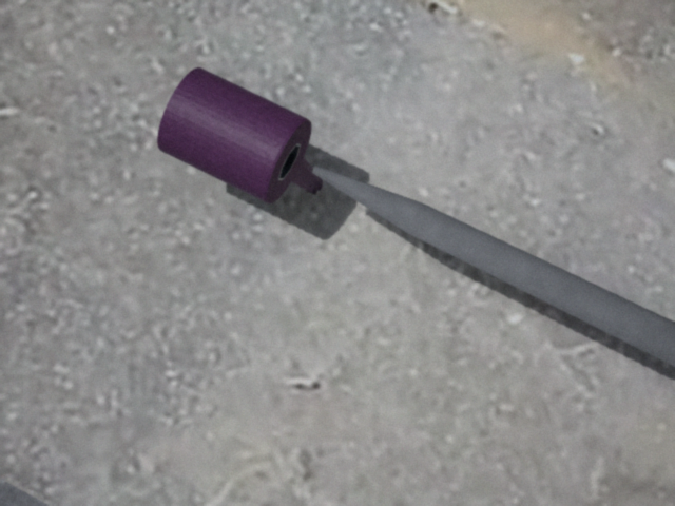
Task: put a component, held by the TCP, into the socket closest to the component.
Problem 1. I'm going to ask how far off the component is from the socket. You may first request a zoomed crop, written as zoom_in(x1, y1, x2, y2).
zoom_in(260, 100, 420, 260)
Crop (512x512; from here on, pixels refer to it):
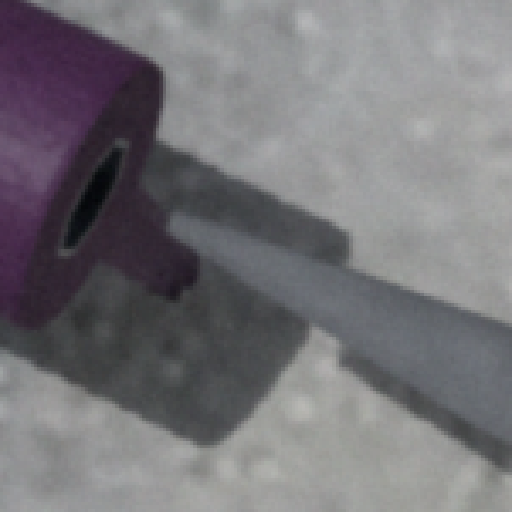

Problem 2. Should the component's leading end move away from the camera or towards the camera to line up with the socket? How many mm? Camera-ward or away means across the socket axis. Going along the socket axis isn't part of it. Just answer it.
Towards, 2.4 mm

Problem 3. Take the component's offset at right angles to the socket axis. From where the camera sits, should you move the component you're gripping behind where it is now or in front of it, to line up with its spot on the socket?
In front

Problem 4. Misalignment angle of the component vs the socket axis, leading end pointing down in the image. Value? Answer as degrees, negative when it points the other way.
0

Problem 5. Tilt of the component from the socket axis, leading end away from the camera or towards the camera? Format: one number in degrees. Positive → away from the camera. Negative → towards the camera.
0

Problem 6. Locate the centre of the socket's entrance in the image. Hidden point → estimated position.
[93, 198]

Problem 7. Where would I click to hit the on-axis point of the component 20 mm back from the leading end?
[428, 344]

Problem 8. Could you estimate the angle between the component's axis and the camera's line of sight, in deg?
77°

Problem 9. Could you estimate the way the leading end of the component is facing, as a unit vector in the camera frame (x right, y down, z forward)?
[-0.88, -0.44, 0.18]

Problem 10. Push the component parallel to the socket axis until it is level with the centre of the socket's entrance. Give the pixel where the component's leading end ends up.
[107, 188]

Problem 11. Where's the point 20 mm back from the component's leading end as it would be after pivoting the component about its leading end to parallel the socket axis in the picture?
[428, 343]
